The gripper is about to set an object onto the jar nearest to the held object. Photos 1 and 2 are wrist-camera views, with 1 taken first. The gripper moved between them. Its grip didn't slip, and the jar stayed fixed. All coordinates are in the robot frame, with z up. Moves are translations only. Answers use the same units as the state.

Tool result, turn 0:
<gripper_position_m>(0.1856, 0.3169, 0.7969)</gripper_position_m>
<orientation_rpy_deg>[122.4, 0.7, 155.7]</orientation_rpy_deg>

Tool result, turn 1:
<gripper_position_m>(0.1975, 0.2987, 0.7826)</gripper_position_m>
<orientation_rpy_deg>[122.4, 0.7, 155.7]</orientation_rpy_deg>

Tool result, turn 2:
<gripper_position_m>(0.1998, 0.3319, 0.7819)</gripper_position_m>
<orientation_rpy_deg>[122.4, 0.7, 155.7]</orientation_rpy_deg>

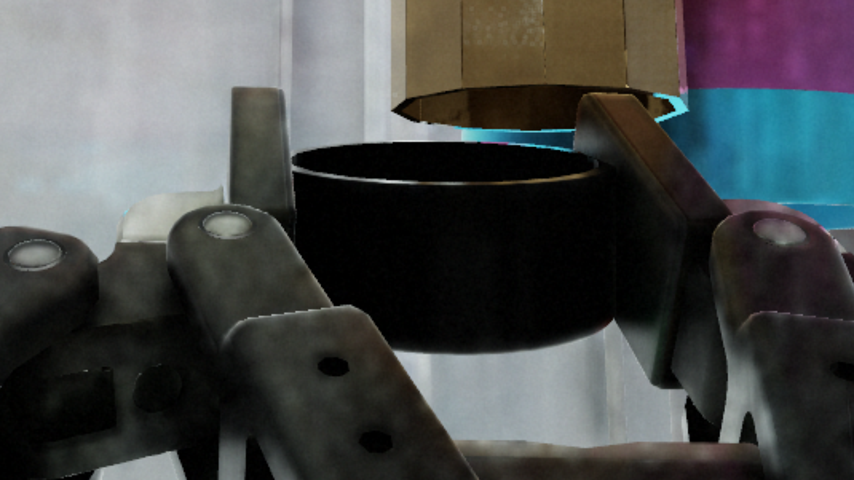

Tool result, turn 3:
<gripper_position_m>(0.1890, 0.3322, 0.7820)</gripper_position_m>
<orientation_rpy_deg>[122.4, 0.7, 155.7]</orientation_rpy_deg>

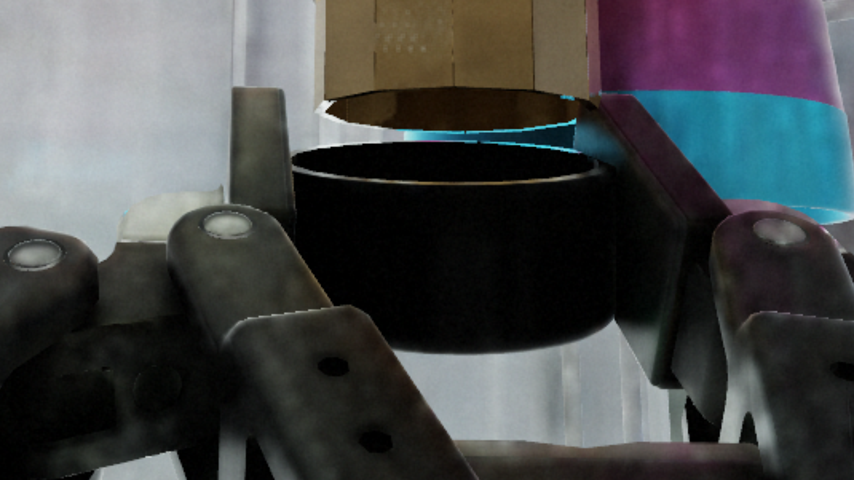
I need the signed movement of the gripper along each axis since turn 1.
(-0.0085, 0.0335, -0.0006)

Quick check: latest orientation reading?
[122.4, 0.7, 155.7]

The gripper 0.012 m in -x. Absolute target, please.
(0.1770, 0.3322, 0.7820)
